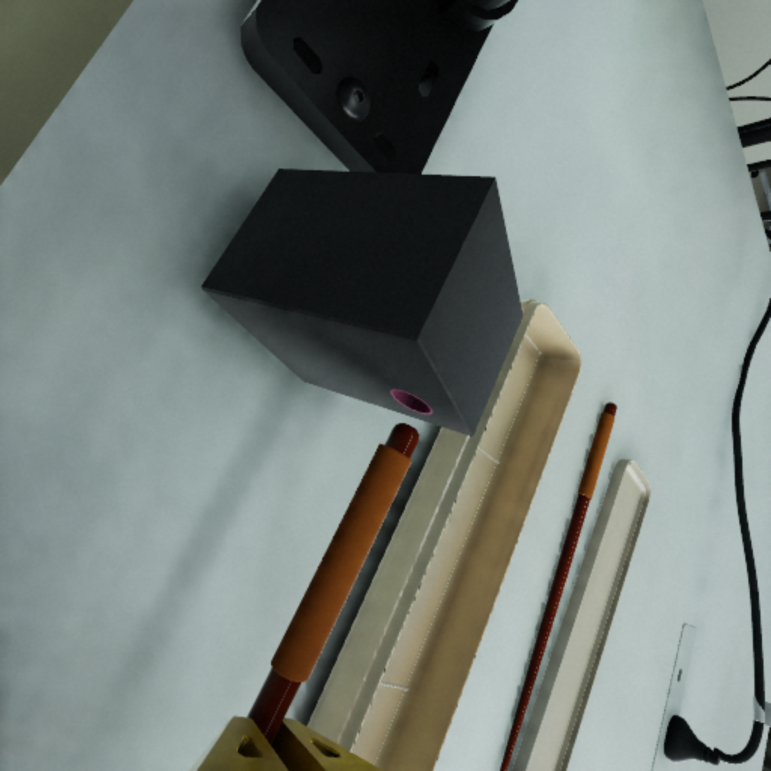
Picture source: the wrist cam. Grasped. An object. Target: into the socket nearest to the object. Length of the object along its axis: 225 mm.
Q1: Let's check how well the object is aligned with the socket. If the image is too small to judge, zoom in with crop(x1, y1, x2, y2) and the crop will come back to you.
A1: crop(330, 360, 530, 560)
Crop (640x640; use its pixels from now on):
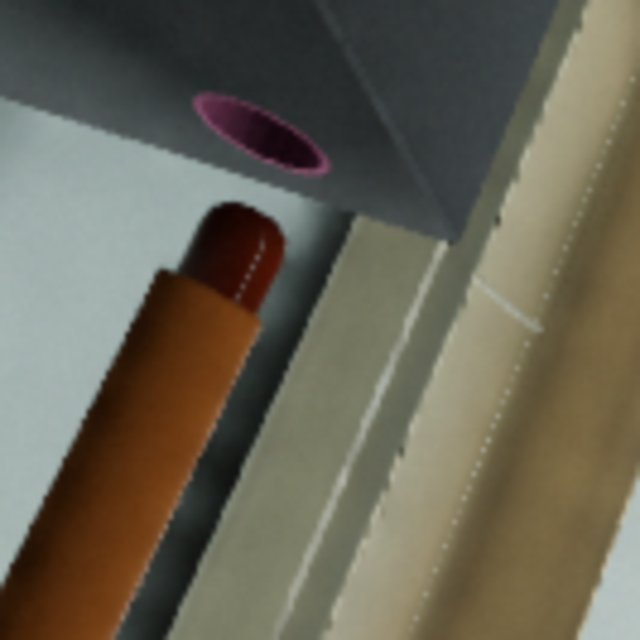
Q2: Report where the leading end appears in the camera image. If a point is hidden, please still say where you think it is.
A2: (255, 212)
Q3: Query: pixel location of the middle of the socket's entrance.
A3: (261, 135)
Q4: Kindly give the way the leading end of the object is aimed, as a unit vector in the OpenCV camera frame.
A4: [0.45, -0.85, 0.27]
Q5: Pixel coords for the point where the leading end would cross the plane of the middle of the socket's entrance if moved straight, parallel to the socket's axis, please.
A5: (289, 137)
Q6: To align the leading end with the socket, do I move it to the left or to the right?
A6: Left
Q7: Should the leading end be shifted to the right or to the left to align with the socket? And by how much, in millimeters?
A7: 2 mm left
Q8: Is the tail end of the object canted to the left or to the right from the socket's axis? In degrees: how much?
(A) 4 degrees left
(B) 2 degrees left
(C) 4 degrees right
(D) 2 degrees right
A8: B
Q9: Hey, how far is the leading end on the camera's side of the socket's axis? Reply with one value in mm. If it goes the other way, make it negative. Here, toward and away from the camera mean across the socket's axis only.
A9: 3
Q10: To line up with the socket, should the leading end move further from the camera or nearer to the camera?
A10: Further
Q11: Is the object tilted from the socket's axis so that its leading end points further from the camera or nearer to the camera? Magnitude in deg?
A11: 1 degree nearer
